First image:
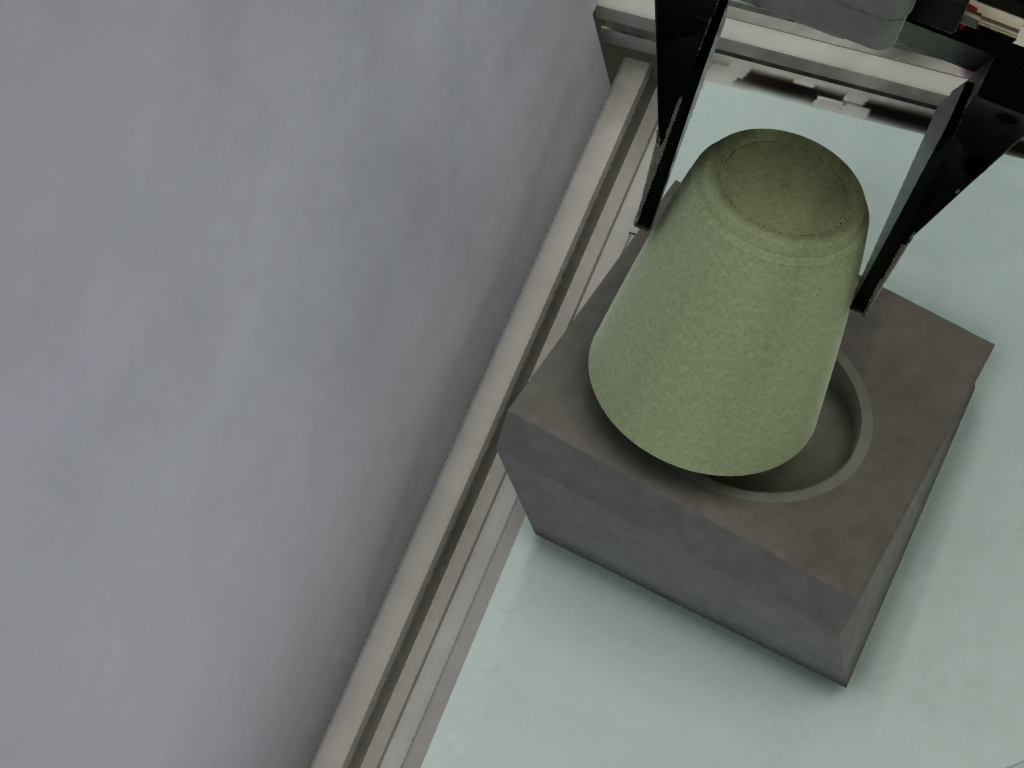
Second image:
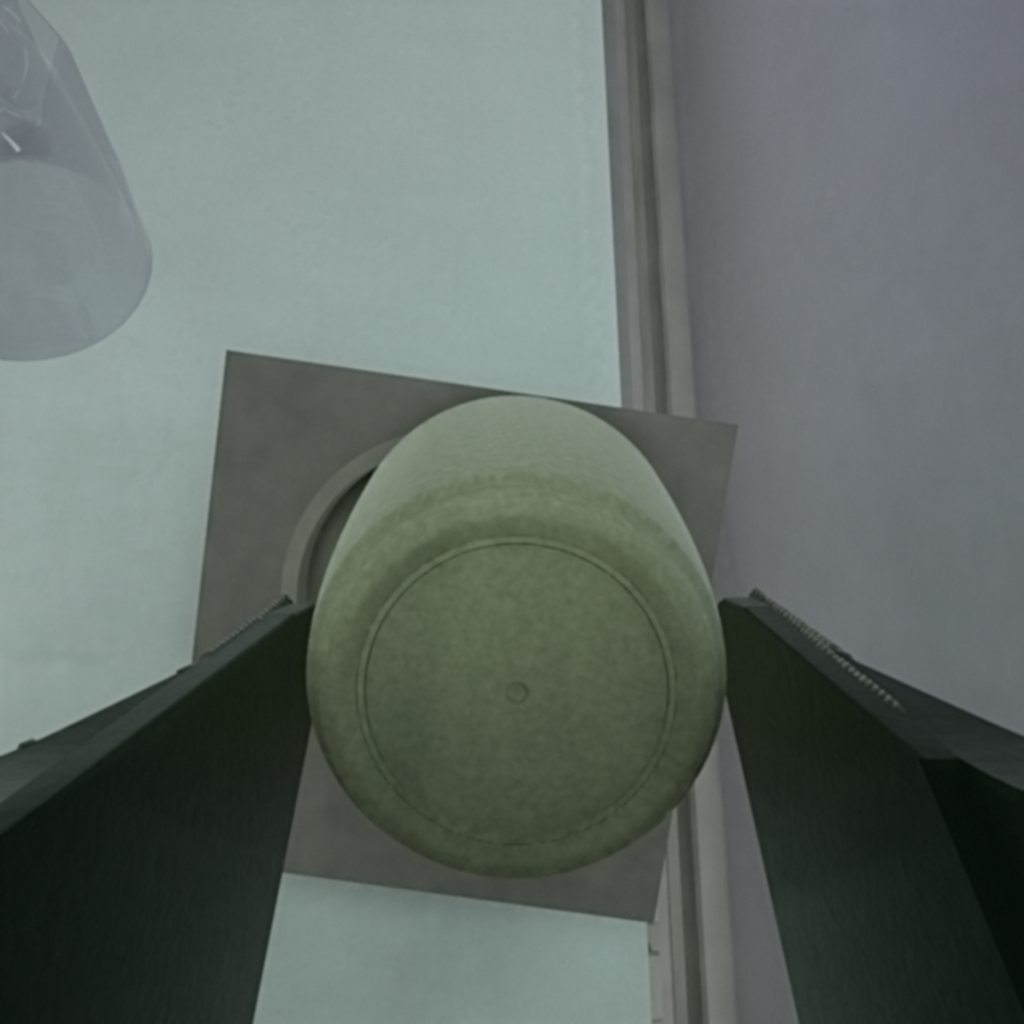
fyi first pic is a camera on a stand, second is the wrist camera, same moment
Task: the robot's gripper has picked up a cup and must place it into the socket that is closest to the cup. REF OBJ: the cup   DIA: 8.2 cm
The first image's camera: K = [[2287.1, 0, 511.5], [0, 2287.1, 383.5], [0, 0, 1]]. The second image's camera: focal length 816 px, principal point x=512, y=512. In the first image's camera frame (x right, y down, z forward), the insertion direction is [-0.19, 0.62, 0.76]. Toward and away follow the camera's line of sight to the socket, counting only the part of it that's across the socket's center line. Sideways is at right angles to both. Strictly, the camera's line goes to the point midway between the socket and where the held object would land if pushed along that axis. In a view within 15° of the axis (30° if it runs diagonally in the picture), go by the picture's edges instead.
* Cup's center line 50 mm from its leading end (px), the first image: x=744, y=285
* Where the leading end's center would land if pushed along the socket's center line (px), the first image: x=695, y=404
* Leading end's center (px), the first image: x=703, y=383
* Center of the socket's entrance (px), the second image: x=453, y=601
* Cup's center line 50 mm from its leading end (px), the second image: x=515, y=610
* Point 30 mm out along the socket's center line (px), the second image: x=444, y=628
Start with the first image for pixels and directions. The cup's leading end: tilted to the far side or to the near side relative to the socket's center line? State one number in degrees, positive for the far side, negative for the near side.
-2
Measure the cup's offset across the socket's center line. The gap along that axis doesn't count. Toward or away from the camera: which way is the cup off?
Toward the camera
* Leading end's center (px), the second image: x=514, y=562
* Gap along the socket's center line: 11.9 mm
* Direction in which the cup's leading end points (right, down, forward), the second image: [0.00, -0.12, 0.99]
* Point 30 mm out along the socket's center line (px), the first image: x=771, y=342
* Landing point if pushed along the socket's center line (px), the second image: x=514, y=555
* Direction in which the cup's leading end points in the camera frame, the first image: [-0.20, 0.64, 0.74]
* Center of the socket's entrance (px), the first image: x=748, y=397
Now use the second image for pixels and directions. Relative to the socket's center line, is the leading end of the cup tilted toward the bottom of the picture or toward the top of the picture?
Up
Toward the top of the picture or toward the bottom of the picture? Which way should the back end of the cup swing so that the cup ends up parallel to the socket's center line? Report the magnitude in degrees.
Up, 2 deg
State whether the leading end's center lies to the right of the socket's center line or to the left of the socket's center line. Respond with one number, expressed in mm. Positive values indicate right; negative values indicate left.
+16.3
